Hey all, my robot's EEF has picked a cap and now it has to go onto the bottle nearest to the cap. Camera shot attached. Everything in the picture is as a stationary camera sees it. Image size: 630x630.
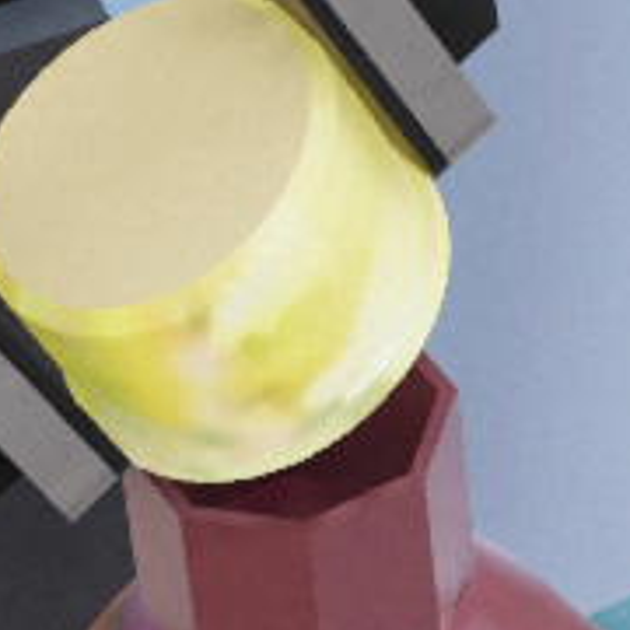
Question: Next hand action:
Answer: Swing the cap's upper end 21° right and 12° away from the camera, pivoting on its leading end. Then slide it straight on.
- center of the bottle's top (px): (285, 413)
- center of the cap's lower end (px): (262, 302)
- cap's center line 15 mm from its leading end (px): (182, 205)
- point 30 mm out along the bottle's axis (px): (254, 136)
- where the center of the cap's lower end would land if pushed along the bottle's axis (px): (275, 415)
